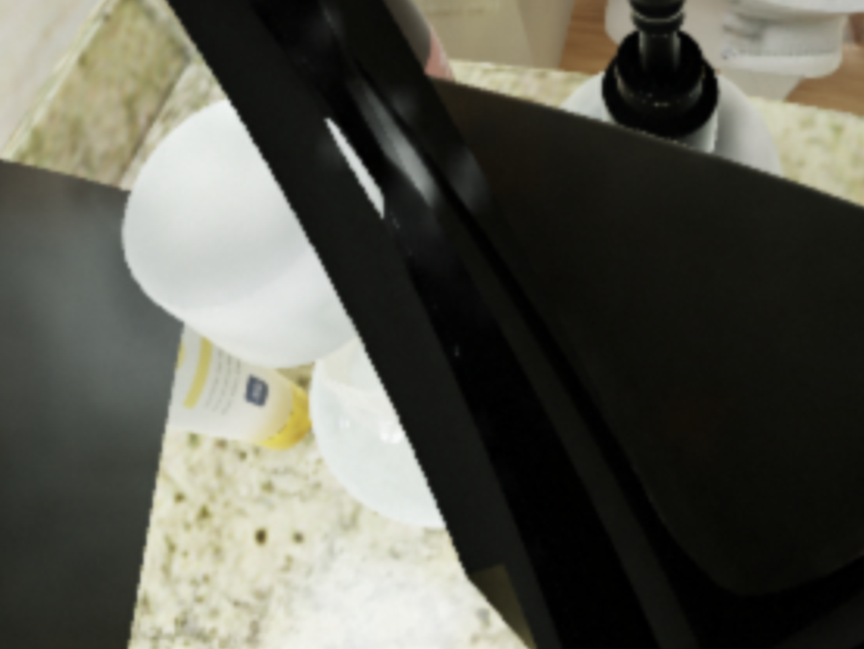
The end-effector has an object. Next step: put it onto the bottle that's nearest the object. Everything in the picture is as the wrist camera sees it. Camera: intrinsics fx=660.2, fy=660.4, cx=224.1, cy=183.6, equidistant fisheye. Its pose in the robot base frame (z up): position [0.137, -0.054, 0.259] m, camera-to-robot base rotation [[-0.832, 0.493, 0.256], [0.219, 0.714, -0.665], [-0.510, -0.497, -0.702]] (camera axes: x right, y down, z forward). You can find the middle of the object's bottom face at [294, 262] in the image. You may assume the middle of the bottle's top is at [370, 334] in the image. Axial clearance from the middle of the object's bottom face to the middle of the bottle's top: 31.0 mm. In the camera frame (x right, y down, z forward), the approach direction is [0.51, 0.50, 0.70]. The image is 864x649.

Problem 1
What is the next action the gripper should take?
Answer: It's lined up and straight, so push it straight on.

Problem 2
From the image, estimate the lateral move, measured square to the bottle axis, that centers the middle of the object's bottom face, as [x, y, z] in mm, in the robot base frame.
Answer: [0.2, -0.6, 0.0]

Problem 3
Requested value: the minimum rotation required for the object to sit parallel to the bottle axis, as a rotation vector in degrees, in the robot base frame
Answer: [0, 1, 0]

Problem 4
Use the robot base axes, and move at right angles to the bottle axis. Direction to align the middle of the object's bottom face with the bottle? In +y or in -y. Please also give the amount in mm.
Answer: 0.6 mm -y
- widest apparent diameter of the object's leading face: 221 px
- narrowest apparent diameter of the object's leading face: 177 px
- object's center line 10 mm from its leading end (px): [258, 226]
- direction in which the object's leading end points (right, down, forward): [0.50, 0.51, 0.70]
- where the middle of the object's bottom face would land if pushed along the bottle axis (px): [372, 336]
